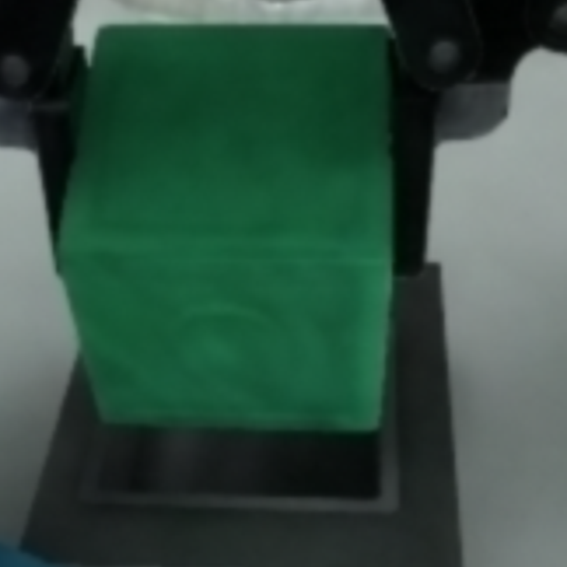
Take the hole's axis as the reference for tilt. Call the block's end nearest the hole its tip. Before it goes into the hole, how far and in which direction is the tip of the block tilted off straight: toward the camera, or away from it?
19° away from the camera
